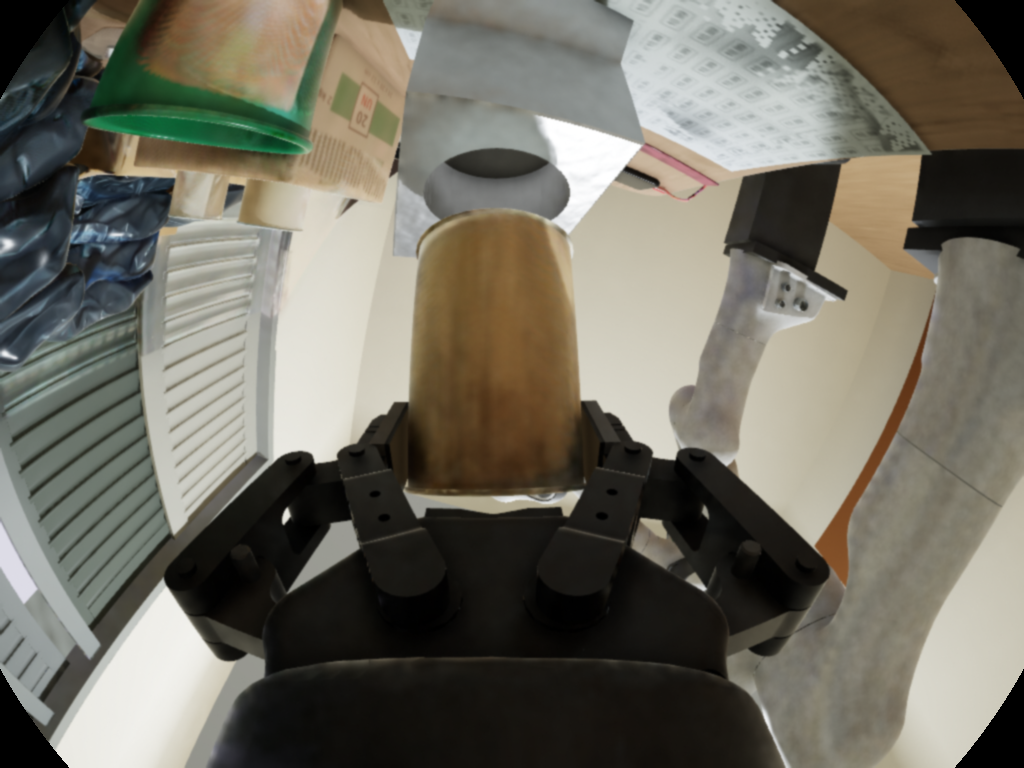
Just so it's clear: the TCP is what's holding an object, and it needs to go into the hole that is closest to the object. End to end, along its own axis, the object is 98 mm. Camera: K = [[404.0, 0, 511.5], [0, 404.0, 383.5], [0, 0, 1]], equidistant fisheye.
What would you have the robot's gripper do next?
Move the object 1 mm right. Then slide it straight in.
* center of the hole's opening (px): (496, 196)
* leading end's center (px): (494, 252)
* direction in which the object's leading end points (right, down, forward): [-0.03, -0.98, 0.21]
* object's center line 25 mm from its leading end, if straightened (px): (494, 306)
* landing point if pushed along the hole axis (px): (495, 197)
